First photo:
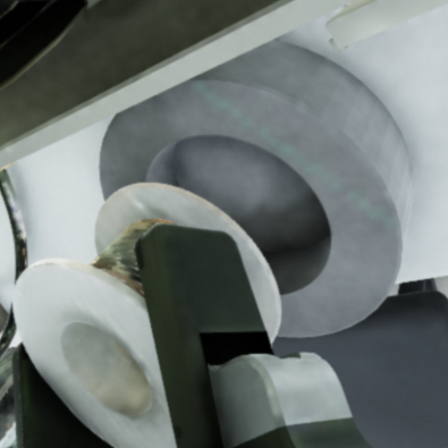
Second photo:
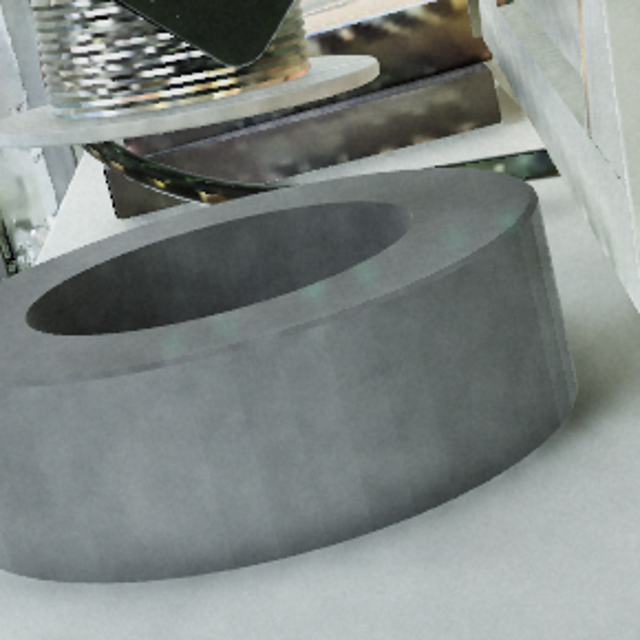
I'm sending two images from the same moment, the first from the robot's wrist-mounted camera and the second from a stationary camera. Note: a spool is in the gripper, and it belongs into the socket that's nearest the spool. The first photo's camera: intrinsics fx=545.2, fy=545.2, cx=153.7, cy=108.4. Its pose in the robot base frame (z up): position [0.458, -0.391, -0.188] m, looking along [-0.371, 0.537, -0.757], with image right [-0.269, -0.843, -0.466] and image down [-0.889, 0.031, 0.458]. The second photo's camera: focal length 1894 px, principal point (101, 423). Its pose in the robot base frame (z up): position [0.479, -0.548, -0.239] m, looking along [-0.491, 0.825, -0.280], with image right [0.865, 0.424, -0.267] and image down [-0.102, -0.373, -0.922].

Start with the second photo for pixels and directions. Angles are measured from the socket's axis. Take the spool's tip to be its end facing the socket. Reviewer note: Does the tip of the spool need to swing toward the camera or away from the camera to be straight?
The tip needs to swing 2° away from the camera.
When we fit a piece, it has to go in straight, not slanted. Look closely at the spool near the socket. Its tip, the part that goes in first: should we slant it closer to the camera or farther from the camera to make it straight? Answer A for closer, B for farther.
B
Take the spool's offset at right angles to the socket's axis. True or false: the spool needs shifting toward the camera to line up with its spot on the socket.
True
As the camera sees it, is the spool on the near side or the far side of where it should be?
the far side
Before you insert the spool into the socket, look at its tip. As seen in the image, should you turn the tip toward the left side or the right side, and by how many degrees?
The right side, 5 degrees
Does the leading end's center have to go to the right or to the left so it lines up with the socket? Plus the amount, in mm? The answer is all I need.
1.1 mm left
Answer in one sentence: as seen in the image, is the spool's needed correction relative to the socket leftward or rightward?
Its needed correction is leftward.
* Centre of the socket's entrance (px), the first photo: (230, 220)
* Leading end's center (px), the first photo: (181, 273)
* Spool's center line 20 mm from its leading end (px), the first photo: (134, 331)
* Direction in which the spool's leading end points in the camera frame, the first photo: [0.54, -0.40, 0.74]
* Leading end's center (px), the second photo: (183, 107)
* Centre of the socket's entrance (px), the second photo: (216, 264)
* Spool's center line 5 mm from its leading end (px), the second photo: (177, 69)
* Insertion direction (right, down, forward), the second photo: [0.27, 0.92, 0.28]
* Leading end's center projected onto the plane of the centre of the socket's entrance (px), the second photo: (221, 253)
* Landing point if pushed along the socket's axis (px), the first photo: (213, 222)
